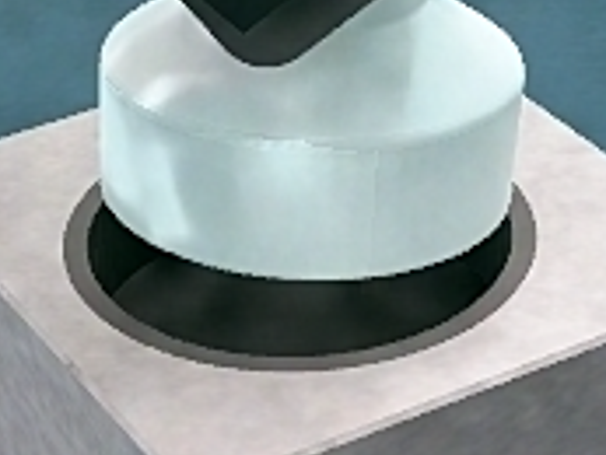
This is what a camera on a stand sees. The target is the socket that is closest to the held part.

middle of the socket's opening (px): [298, 233]
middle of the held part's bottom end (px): [304, 186]
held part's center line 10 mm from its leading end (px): [309, 94]
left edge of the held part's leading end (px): [100, 180]
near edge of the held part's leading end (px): [308, 282]
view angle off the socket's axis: 57°
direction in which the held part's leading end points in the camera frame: [-0.01, 0.81, 0.58]
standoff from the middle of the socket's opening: 4 mm
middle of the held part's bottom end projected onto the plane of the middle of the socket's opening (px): [305, 221]
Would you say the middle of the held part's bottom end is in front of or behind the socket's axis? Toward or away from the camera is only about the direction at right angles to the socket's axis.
behind
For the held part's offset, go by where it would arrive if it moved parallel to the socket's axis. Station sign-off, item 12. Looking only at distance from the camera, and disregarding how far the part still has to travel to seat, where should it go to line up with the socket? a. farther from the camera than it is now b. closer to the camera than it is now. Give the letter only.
b
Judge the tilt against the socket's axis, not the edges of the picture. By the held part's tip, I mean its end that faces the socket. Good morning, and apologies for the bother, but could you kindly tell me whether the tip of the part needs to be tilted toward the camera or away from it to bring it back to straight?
Away
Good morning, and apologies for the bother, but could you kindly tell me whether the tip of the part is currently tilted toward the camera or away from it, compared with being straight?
Toward
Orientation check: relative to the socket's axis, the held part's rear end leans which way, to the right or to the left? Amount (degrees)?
right, 4°
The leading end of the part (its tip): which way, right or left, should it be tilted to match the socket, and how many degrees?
Right, 4°
